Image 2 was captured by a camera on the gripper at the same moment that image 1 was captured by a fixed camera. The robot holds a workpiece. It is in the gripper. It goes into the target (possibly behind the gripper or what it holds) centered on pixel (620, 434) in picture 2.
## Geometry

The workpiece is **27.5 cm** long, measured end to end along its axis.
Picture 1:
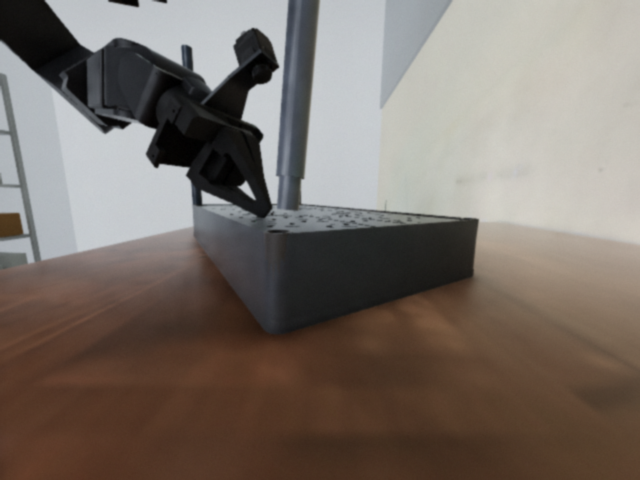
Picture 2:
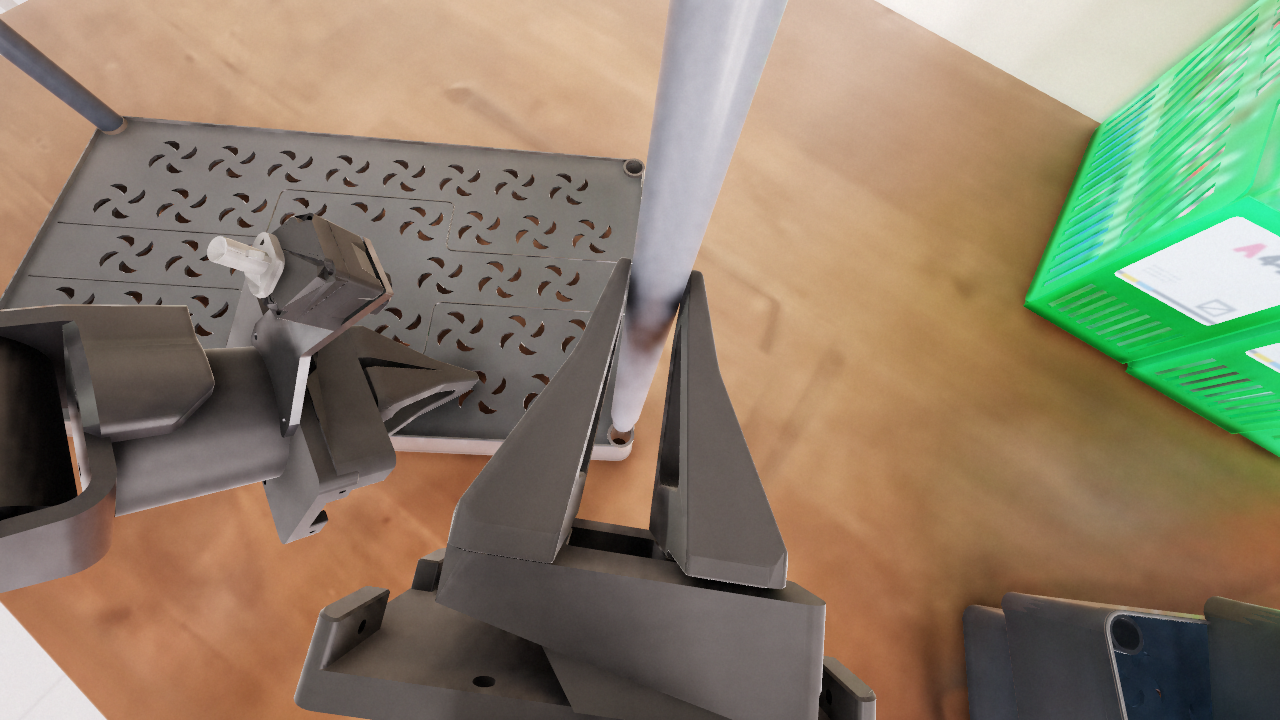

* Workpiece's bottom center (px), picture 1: (287, 209)
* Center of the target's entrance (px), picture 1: (278, 231)
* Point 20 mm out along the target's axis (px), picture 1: (278, 195)
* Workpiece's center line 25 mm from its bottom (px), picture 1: (291, 164)
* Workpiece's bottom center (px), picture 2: (623, 421)
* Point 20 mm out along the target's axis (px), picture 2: (622, 428)
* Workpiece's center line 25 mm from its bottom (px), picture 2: (626, 409)
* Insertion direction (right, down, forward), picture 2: [-0.08, 0.32, 0.94]
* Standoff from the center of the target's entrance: 12.4 mm
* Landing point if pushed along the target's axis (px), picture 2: (622, 425)
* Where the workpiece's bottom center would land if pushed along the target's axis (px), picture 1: (287, 231)
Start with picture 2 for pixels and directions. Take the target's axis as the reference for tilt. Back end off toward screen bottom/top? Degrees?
Toward screen top, 4.7°
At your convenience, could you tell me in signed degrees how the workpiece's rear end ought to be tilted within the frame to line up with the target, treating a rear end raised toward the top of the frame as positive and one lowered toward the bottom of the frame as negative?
-4.7°
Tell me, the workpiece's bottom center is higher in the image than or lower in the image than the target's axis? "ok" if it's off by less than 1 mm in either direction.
Higher
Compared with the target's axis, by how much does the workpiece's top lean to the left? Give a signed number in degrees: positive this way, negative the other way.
-1.5
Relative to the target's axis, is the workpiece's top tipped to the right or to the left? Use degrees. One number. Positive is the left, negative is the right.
-1.5
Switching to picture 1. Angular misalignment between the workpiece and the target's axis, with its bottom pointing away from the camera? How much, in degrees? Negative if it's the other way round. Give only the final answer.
-0.7
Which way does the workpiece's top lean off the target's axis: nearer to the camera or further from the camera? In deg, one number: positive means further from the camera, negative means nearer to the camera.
0.7
